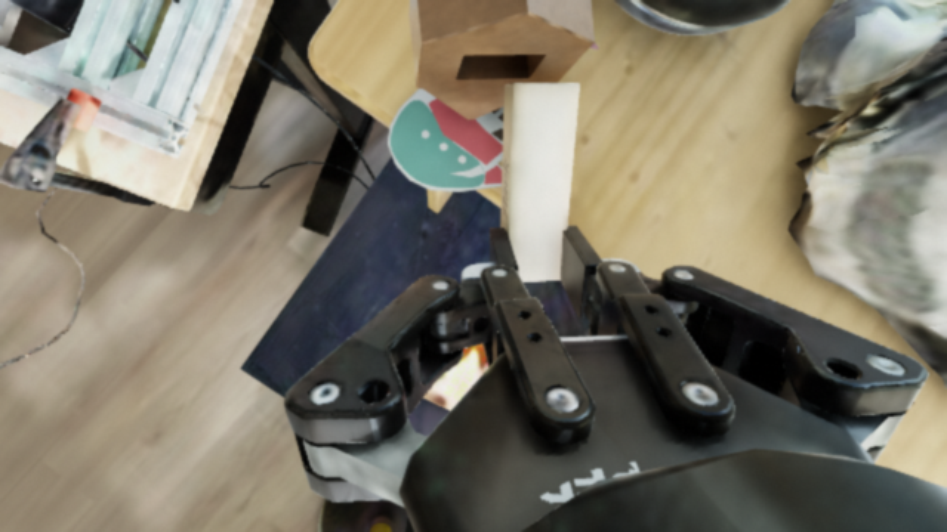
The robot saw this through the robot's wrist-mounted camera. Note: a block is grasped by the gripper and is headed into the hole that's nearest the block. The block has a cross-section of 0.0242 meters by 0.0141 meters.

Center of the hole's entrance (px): [499, 67]
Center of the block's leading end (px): [541, 83]
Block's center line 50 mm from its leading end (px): [533, 218]
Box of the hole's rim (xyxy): [455, 54, 546, 79]
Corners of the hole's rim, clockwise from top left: [463, 55], [546, 54], [529, 78], [455, 79]
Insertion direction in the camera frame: [-0.10, -0.99, -0.03]
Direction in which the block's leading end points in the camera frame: [0.00, -0.93, -0.37]
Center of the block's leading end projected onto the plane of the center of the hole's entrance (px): [539, 67]
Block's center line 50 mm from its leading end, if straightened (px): [553, 222]

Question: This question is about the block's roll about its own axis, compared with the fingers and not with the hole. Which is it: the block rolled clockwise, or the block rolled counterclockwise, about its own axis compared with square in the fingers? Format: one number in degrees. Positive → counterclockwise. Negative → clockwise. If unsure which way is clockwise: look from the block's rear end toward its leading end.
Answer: -6.2

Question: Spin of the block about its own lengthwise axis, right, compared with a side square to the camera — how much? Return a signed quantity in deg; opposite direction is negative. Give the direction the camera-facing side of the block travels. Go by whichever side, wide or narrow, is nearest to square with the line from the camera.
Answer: 17.3

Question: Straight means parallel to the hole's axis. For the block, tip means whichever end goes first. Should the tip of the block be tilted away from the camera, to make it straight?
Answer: Yes

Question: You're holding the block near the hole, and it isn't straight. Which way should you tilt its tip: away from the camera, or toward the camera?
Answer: away

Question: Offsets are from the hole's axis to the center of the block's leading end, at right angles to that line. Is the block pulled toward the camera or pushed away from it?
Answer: pushed

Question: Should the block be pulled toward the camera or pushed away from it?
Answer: pulled

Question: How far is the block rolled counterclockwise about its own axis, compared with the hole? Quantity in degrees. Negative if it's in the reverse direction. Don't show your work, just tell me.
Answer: 3.0
